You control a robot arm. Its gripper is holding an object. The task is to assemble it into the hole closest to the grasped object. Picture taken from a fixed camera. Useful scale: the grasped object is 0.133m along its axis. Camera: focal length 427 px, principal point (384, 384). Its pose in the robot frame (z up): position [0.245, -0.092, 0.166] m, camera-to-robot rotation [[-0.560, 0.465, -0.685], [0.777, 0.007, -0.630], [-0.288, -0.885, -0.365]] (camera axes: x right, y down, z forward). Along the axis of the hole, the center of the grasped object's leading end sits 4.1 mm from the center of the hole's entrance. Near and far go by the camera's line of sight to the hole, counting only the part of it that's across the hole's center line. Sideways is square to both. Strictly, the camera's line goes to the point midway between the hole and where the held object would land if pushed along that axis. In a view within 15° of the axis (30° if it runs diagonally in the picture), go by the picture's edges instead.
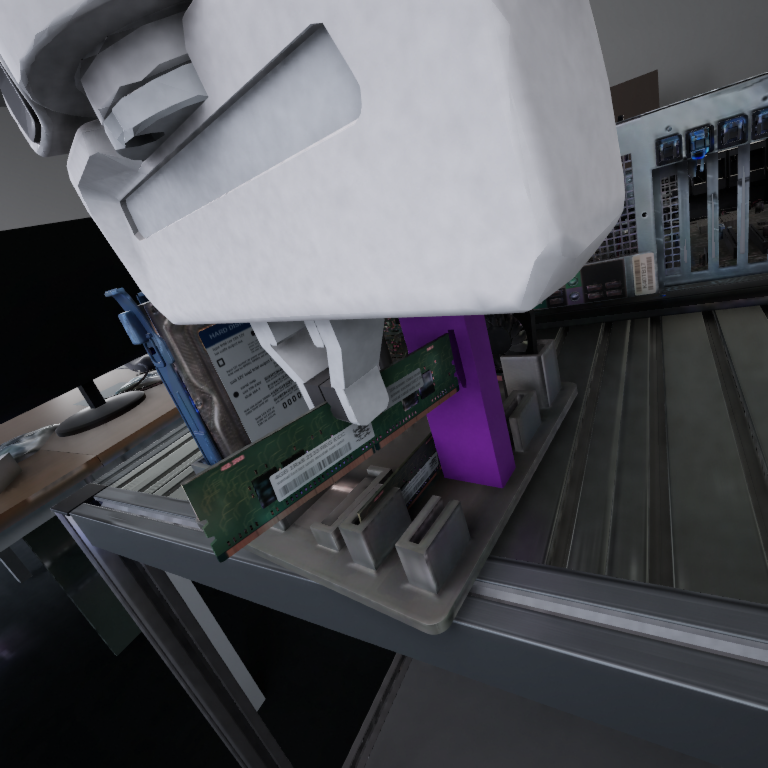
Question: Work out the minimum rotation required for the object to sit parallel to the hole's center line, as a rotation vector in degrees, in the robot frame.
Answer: [0, 3, 8]
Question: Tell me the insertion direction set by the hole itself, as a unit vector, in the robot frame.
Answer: [-1.00, 0.01, 0.00]
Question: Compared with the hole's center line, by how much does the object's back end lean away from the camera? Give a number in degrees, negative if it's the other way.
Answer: +5
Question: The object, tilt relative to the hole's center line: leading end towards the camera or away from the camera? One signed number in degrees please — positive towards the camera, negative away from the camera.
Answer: +5
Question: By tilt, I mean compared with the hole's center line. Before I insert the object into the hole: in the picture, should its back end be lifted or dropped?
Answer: Dropped
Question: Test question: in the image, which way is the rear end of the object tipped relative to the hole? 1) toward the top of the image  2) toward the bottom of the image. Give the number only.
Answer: 1
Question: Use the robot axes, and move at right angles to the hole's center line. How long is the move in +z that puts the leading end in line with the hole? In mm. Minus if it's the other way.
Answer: 0
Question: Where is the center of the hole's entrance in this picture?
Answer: (457, 359)
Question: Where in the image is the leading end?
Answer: (453, 362)
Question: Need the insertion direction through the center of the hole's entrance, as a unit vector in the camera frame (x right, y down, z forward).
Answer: [0.57, -0.47, 0.68]
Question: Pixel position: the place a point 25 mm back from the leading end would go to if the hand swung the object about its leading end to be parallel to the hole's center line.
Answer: (428, 385)
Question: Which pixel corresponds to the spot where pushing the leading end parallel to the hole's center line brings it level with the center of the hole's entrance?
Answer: (456, 358)
